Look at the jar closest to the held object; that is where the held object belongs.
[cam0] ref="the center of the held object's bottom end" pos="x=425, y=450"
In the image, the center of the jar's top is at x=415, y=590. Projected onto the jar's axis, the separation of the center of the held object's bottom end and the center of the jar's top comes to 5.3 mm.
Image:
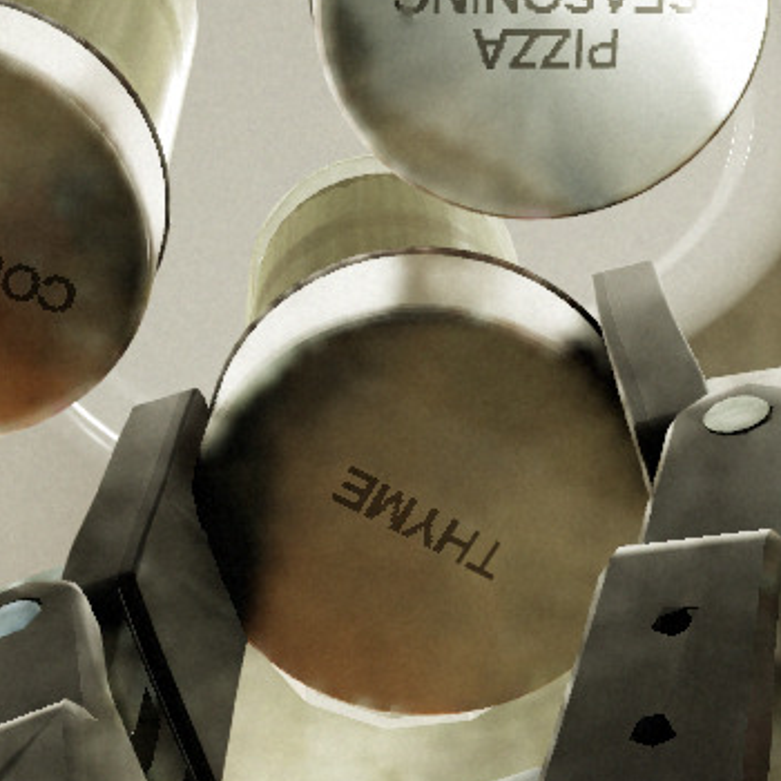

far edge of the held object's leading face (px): x=446, y=640
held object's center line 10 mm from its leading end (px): x=423, y=499
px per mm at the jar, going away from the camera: 7.7
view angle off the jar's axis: 36.0°
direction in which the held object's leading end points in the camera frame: [0.02, -0.29, 0.96]
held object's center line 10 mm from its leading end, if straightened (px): x=432, y=505
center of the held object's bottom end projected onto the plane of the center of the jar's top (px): x=421, y=423

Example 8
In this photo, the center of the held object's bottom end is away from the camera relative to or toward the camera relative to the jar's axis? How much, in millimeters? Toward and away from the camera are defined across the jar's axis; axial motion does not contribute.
20.6 mm toward

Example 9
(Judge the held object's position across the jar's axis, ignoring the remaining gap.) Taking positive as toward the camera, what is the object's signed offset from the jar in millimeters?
+20.6 mm

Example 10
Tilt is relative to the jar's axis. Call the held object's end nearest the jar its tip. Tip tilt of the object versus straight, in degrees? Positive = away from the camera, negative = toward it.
+4.1°

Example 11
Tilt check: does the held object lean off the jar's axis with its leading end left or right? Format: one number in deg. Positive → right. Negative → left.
5.0
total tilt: 6.5°
